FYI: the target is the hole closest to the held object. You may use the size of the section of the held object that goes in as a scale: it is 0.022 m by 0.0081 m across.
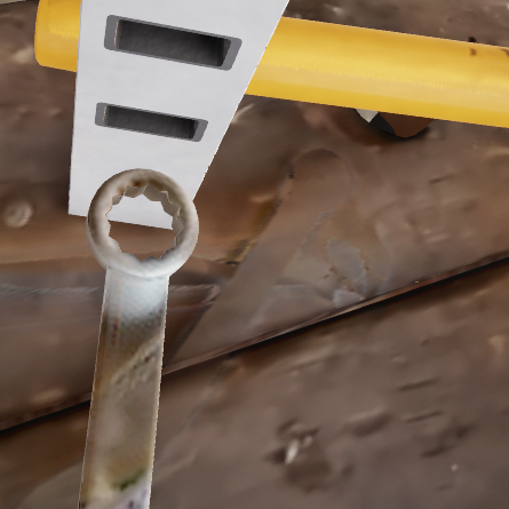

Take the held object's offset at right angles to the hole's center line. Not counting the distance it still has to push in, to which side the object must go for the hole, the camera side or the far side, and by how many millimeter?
To the camera side, 5.7 mm.
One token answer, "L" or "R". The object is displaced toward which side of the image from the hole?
L
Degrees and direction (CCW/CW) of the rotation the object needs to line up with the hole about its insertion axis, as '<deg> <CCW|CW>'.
3 CCW
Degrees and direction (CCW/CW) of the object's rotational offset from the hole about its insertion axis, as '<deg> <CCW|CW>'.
3 CW
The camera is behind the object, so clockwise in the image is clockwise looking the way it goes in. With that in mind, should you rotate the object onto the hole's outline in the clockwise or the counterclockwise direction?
Rotate it in the counterclockwise direction.
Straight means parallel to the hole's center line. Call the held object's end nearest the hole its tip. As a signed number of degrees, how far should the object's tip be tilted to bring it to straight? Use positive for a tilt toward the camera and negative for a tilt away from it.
-5°
